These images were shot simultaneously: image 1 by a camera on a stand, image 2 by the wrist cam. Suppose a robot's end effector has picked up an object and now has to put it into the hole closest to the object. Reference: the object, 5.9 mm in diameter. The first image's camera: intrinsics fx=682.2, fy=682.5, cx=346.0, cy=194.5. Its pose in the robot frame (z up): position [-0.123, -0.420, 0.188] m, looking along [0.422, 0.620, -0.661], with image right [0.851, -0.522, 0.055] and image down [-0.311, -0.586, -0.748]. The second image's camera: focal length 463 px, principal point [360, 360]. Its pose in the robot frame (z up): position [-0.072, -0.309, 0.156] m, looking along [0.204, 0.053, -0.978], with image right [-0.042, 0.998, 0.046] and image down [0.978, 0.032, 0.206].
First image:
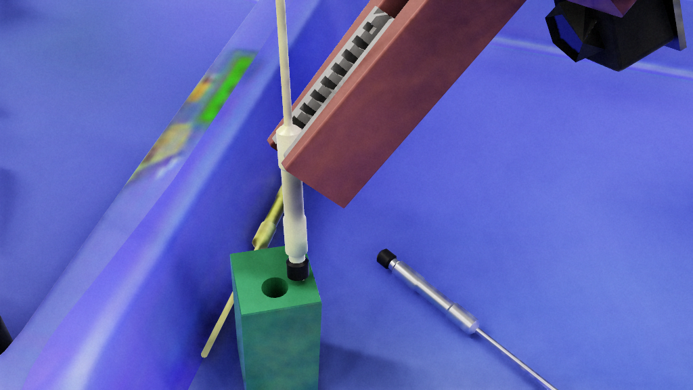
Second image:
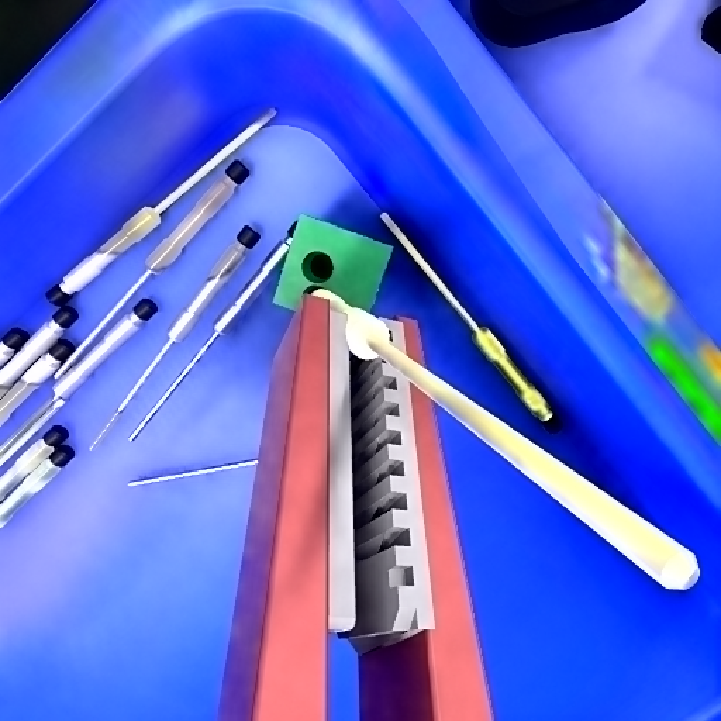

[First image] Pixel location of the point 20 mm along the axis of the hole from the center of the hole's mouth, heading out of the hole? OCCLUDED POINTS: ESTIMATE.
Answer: [273, 233]

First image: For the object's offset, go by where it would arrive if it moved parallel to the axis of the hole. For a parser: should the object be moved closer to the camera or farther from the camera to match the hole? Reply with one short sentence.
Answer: It should be moved closer to the camera.

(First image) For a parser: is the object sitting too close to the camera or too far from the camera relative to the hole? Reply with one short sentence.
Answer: It is too far from the camera.

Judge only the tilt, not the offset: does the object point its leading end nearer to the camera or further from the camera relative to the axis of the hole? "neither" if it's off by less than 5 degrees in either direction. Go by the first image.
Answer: nearer

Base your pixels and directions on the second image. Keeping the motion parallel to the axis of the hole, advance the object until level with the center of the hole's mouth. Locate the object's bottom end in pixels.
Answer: [314, 297]

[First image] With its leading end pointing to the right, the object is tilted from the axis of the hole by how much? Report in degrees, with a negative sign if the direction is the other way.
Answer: 3

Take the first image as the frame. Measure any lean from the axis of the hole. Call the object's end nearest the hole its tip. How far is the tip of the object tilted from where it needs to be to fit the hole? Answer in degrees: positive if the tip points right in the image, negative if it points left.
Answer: +3°

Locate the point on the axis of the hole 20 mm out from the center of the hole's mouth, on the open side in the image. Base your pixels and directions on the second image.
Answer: [312, 268]

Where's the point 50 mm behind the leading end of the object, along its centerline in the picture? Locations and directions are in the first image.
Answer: [286, 96]

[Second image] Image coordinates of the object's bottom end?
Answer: [314, 297]

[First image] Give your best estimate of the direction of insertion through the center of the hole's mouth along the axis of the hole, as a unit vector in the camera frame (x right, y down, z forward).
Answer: [-0.05, 0.75, 0.66]

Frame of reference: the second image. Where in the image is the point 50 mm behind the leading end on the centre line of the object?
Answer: [389, 353]

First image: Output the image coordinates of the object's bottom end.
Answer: [298, 276]

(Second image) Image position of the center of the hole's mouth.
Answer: [317, 267]

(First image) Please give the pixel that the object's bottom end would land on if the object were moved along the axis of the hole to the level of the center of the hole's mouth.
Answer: [298, 279]

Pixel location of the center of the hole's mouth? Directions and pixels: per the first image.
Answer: [274, 287]

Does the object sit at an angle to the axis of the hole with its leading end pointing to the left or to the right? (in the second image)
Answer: left

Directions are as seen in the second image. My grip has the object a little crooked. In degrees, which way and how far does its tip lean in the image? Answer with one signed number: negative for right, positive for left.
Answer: 13°

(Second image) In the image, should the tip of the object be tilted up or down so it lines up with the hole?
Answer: down
